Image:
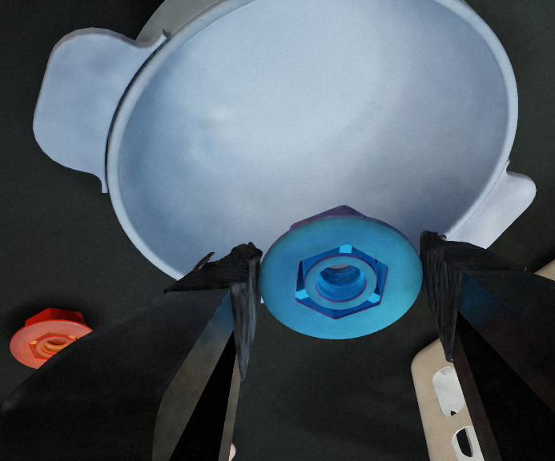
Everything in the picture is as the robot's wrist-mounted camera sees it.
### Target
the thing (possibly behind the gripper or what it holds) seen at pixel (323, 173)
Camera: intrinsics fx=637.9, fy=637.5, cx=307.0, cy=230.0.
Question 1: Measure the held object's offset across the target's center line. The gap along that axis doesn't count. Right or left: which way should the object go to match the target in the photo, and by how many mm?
Right, 3 mm
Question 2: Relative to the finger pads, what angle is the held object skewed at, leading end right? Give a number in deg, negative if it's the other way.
0
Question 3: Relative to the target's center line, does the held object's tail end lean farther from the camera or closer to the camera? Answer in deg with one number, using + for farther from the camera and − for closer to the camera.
-11
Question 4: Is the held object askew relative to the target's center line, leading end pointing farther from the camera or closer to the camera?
farther
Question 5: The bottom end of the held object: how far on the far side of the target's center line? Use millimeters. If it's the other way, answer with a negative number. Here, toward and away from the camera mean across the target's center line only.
-10
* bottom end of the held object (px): (337, 249)
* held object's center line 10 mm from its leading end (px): (340, 277)
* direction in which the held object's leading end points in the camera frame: [-0.03, -0.61, 0.79]
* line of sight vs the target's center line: 43°
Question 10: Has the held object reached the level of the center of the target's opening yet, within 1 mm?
no
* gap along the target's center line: 38 mm
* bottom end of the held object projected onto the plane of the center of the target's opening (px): (304, 152)
